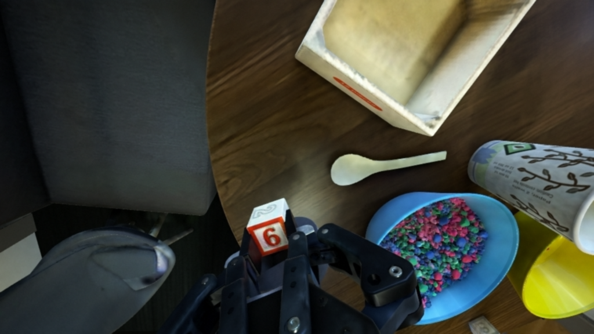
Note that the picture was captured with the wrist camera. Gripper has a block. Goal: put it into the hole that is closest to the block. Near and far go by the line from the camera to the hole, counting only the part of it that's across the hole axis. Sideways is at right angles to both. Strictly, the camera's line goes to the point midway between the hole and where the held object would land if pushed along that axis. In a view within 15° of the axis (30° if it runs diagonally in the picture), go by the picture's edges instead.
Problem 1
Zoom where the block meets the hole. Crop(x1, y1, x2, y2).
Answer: crop(240, 180, 340, 280)
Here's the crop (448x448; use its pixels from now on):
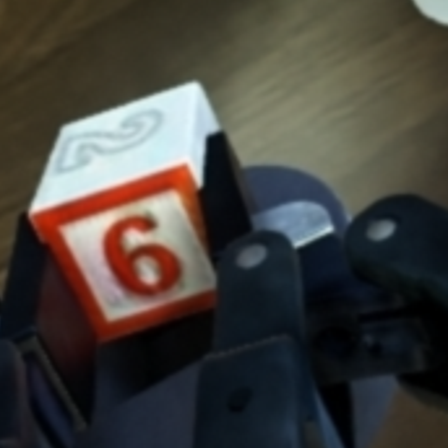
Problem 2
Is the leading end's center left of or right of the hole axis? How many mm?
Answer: 4.9 mm right
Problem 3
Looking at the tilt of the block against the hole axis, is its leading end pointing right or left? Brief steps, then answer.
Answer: Leading end at [179, 267]
20 mm back along its center line: [139, 183]
If it were straight, that would be at [123, 193]
The difference has a component of 19.1 px right
At about 5.58 px/mm, that's 19.1 / 5.58 = 3.4 mm
Its tail end leans asin(3.4 / 20) = 10° that way, so its leading end points left
Final answer: left
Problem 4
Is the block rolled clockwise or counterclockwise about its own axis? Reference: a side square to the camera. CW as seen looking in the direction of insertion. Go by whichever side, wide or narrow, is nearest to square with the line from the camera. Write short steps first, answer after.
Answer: Across its leading end, its midline runs from [108, 289] to [252, 245]
Square to the camera, that would run from [108, 306] to [248, 230]
So it's rolled about 20° clockwise
Final answer: clockwise
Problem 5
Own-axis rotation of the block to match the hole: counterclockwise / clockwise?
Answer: counterclockwise
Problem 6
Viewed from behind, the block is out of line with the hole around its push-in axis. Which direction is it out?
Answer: Clockwise
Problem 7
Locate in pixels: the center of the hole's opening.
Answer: [174, 304]
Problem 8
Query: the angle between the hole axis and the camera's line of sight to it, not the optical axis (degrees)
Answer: 56
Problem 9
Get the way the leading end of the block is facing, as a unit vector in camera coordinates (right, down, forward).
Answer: [0.35, 0.89, 0.30]
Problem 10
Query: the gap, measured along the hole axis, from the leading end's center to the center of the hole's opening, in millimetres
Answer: 4.4
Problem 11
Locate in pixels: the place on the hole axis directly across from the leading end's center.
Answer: [162, 288]
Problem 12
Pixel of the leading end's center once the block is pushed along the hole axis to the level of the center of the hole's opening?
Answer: [191, 283]
